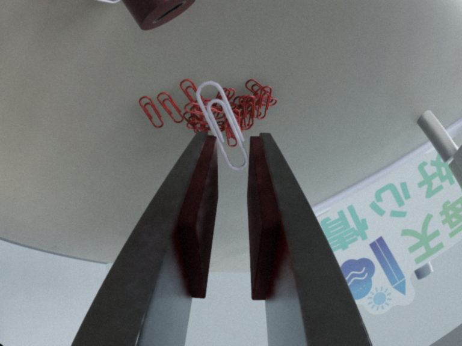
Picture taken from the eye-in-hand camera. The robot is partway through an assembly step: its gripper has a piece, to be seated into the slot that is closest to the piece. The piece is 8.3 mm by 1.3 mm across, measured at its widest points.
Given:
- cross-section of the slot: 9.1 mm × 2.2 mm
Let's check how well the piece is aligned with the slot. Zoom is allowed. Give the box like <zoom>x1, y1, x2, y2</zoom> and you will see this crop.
<zoom>60, 0, 320, 260</zoom>
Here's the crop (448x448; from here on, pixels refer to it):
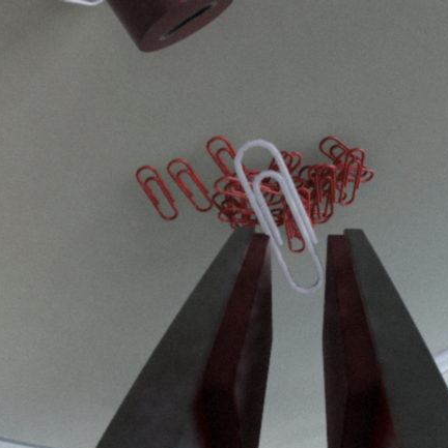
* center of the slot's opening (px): (187, 20)
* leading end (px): (247, 140)
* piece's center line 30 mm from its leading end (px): (315, 290)
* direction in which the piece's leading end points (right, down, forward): [-0.39, -0.82, -0.42]
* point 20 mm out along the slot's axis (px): (252, 120)
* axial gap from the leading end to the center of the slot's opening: 22.5 mm
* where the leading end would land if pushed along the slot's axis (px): (177, 32)
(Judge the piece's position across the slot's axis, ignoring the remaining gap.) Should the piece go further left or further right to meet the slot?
right
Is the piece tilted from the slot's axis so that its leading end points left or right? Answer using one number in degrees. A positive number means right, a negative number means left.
7
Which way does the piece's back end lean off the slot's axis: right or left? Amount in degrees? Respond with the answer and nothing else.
left, 7°
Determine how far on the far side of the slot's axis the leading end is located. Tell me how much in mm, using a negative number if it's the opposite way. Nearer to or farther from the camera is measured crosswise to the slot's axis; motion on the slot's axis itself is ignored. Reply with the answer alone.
3.0
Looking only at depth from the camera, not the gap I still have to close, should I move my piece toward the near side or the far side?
Toward the near side.
